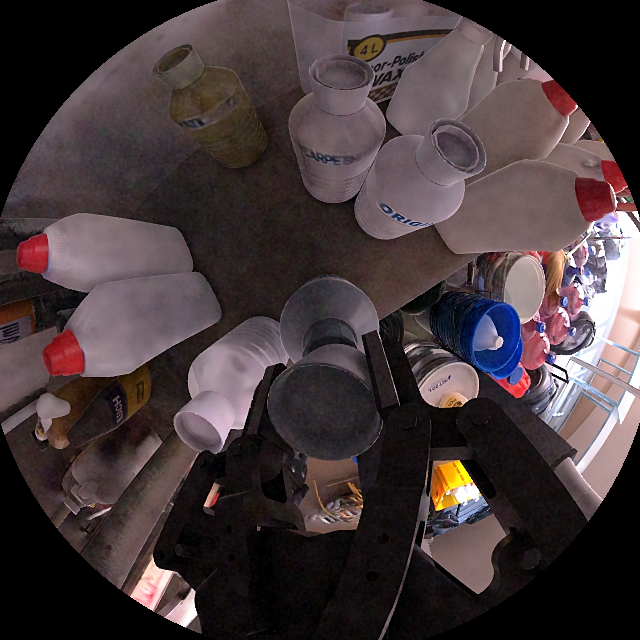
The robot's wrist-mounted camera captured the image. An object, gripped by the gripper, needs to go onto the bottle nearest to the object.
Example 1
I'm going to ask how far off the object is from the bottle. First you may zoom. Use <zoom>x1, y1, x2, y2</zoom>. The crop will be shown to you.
<zoom>290, 310, 450, 470</zoom>
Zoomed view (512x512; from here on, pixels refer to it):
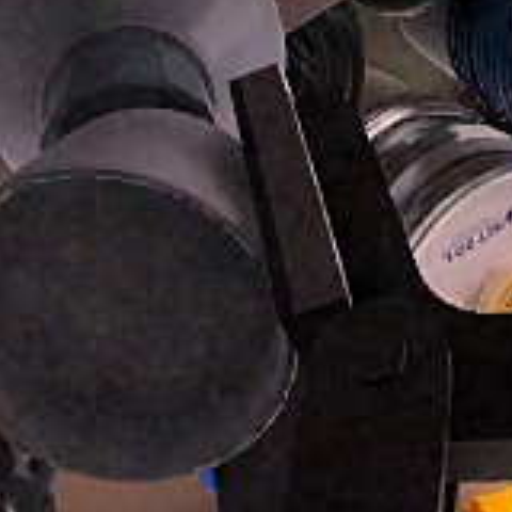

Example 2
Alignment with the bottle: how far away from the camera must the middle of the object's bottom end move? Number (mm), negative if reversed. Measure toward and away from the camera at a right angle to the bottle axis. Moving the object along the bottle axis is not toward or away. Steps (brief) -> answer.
Leading end at (153, 228), bottle at (133, 165)
Gap along the axis ≈ 23.4 mm
Pushed straight on, it lands at (147, 166)
Its miss has a component of 2.2 px further from the camera
Scale that way ≈ 5.13 px/mm
Offset = 2.2 / 5.13 = 0.4 mm
Answer: -0.4

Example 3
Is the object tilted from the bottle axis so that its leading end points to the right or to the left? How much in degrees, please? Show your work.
Leading end at (153, 228)
30 mm back along its center line: (107, 333)
If it were straight, that would be at (166, 352)
The difference has a component of 57.2 px to the left
At about 8.89 px/mm, that's 57.2 / 8.89 = 6.4 mm
Its rear end leans asin(6.4 / 30) = 12° that way, so its leading end points to the right
Answer: 12° right

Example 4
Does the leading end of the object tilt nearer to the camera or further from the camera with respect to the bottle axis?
Further

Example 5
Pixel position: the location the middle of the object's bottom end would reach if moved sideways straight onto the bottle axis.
(136, 227)
